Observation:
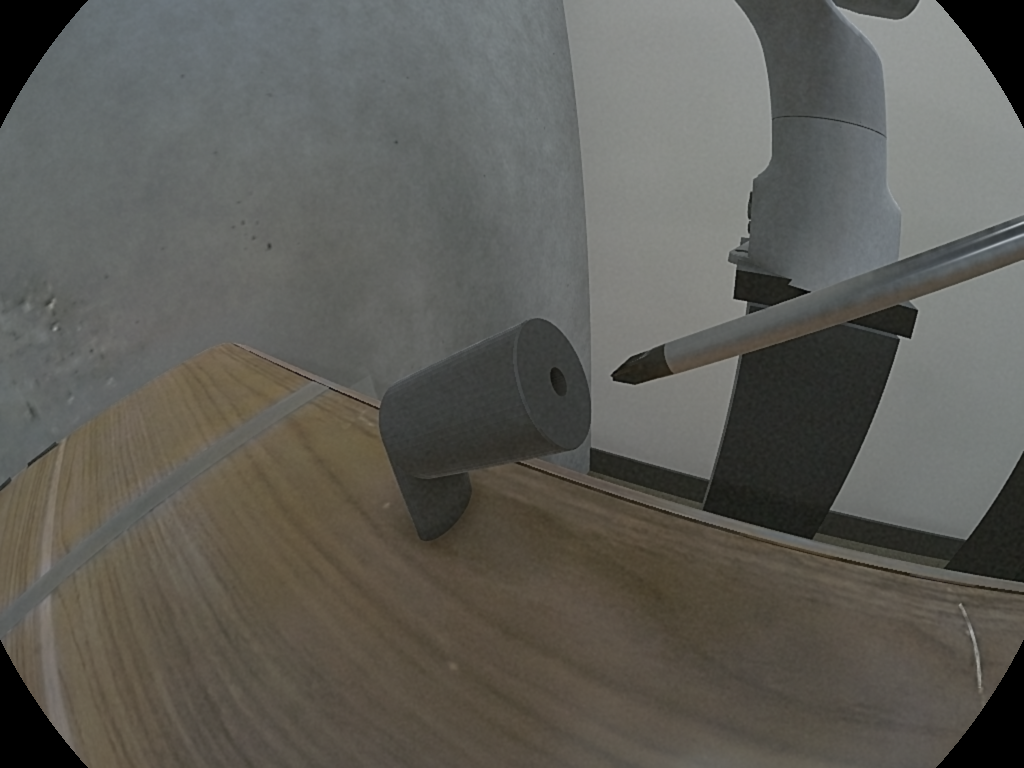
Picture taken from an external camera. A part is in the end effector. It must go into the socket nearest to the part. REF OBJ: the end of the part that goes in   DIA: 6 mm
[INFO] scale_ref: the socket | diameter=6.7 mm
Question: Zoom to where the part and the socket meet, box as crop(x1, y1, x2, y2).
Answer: crop(520, 250, 740, 470)
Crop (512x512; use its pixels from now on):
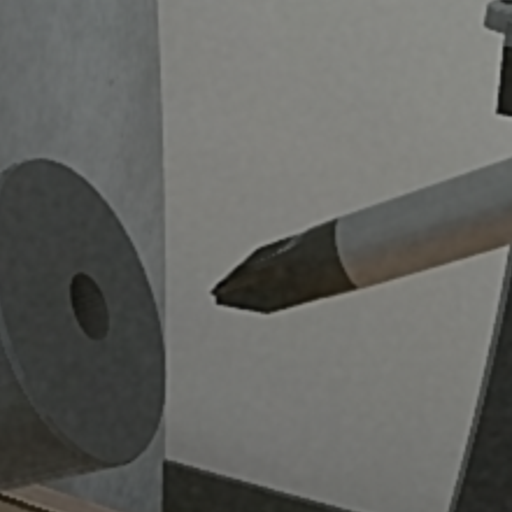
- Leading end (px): [216, 295]
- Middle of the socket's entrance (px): [90, 306]
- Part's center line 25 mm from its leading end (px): [478, 211]
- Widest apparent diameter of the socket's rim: 71 px
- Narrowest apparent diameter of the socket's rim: 33 px
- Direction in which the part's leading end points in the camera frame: [-0.63, 0.23, 0.74]
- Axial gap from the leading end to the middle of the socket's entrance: 11.9 mm
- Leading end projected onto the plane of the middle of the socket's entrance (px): [102, 331]
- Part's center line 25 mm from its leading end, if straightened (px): [488, 205]
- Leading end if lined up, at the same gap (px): [204, 268]

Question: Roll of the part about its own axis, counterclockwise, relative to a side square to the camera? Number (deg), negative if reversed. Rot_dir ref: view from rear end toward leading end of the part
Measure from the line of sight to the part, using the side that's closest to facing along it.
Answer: 18

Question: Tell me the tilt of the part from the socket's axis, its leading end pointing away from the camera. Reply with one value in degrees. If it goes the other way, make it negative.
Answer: 13

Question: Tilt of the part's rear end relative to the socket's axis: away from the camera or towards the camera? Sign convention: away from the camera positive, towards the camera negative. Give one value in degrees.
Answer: -13

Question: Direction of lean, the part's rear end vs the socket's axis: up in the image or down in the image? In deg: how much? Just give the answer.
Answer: 0 deg

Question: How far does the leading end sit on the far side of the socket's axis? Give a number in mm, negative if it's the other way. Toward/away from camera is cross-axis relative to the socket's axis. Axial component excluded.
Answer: 0.8
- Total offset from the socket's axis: 2.7 mm
